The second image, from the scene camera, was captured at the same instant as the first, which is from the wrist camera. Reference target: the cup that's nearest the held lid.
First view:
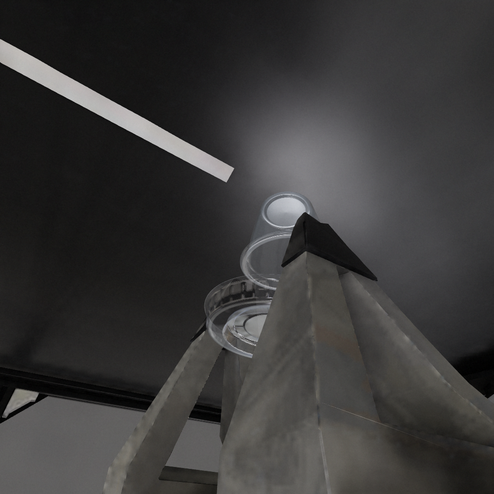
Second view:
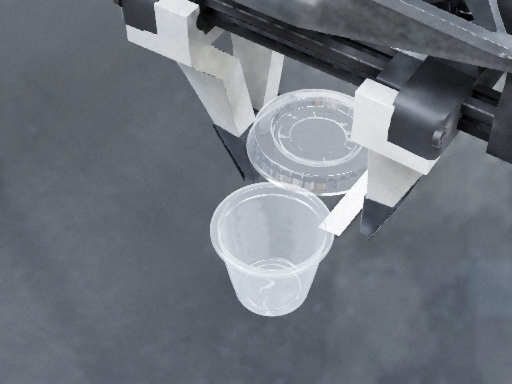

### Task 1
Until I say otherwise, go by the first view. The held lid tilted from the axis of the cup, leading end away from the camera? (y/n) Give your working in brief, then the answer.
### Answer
Leading end at (272, 315)
10 mm back along its center line: (271, 343)
If it were straight, that would be at (273, 344)
The difference has a component of 0.5 px towards the camera
At about 1.26 px/mm, that's 0.5 / 1.26 = 0.4 mm
Its tail end leans asin(0.4 / 10) = 2° that way, so its leading end points away from the camera
Final answer: yes
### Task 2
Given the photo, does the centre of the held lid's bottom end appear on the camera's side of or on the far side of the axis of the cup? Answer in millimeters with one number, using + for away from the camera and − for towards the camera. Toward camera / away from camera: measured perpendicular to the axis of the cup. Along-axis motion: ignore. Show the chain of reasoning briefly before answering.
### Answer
The first view: leading end at (272, 315), cup at (288, 266)
The second view: leading end at (317, 146), cup at (272, 226)
Let g be the gap along the axis, d the offset away from the first view's camera, and s the offset to the right in the first view
s ≈ -6.7 mm
In the first view it looks 16.5 mm out along the axis: 0.81 g + 0.59 d + 0.02 s = 16.5
In the second view it looks 14.8 mm across the axis (right is positive): -1.0 d + 0.08 s = 14.8
Solving: g = 31.7 mm, d = -15.3 mm
Final answer: -15.3
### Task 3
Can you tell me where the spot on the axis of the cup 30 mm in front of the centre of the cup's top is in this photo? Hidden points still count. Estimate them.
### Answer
(292, 330)
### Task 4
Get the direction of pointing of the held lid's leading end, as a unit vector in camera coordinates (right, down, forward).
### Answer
[0.10, -0.74, 0.66]
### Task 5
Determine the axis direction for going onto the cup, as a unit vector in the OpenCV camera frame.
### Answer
[0.05, -0.77, 0.64]
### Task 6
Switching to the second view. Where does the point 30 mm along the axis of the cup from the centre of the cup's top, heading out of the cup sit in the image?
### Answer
(272, 167)
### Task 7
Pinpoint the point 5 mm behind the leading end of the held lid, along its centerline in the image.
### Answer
(318, 135)
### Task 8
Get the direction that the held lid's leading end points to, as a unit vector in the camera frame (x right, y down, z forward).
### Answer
[-0.03, 0.71, 0.70]
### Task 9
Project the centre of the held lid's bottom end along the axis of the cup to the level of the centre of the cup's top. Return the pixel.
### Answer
(314, 209)
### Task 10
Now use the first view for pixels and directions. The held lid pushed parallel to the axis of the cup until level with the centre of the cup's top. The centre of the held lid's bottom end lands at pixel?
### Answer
(272, 244)
